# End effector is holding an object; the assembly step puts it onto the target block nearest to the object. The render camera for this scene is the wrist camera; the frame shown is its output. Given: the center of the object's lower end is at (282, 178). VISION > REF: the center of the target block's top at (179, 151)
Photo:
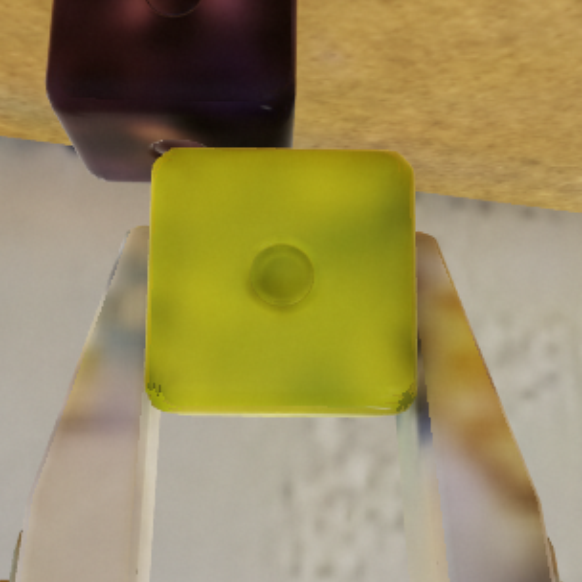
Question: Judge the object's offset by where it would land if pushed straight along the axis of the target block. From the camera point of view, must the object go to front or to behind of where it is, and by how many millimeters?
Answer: To behind, 4.6 mm
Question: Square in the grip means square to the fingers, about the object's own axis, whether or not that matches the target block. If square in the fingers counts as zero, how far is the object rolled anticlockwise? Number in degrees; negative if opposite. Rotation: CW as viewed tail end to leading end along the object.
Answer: 3
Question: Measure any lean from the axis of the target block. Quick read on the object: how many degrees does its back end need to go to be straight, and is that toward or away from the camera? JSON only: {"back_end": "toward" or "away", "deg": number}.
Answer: {"back_end": "toward", "deg": 4}
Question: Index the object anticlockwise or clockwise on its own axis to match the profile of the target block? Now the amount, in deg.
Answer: 0 degrees
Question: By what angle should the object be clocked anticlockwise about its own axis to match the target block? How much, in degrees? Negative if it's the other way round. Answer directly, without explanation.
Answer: 0
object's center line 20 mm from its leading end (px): (280, 309)
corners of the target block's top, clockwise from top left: (44, 103), (290, 108), (286, 190), (91, 185)
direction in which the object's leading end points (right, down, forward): [0.01, -0.99, 0.17]
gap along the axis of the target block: 0.0054 m
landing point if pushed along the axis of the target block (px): (282, 145)
